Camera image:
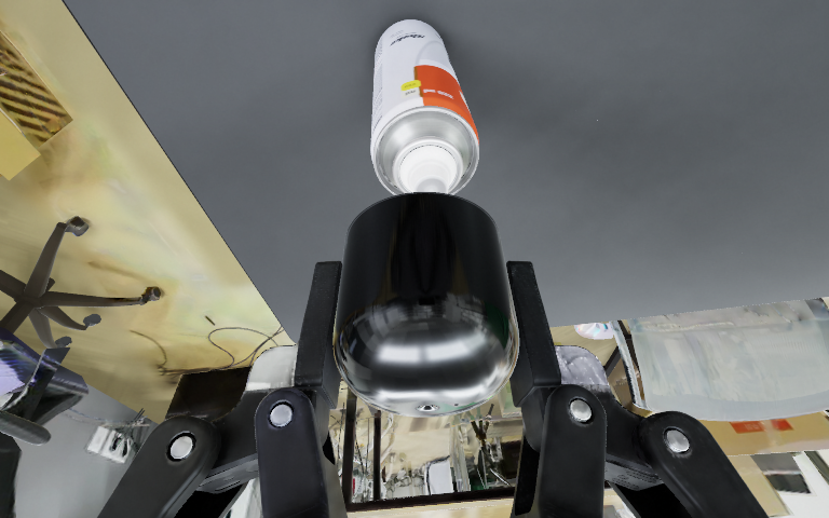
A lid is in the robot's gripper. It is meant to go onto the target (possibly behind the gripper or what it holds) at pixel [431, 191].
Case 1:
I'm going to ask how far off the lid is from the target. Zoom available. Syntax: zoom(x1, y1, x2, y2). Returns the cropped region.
zoom(260, 90, 560, 390)
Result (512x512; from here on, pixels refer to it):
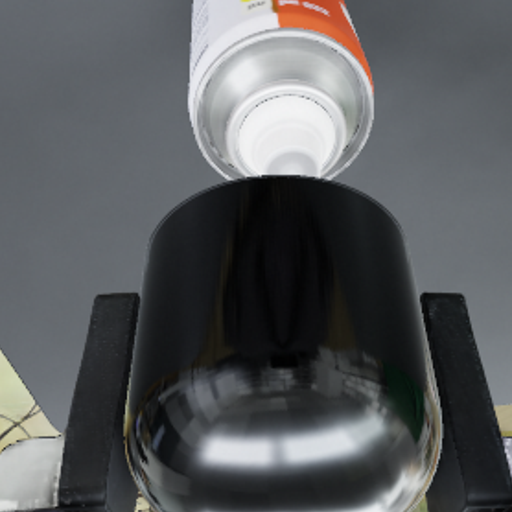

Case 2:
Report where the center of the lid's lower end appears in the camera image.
(277, 271)

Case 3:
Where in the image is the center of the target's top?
(291, 173)

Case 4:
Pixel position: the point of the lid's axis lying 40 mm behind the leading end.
(283, 463)

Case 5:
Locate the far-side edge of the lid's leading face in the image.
(289, 341)

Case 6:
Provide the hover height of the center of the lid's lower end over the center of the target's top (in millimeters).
38.0 mm

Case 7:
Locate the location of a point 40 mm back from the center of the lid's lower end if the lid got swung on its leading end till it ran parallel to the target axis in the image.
(296, 450)

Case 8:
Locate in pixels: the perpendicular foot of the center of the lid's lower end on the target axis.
(309, 281)

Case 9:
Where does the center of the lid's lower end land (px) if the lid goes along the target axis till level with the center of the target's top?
(265, 163)

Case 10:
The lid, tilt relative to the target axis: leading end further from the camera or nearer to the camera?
nearer

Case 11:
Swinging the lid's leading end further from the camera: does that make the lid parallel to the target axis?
yes

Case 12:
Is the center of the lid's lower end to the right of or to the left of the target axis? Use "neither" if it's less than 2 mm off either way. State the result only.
left

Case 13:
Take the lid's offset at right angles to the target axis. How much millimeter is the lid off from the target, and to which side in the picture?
6.2 mm to the left

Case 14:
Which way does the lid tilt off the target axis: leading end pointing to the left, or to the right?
right

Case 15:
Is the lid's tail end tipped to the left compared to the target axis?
yes

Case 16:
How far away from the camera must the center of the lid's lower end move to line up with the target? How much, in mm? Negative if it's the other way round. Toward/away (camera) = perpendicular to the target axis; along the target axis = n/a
4.2

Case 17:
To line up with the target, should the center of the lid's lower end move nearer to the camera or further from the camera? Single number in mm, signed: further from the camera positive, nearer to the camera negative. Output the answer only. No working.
4.2
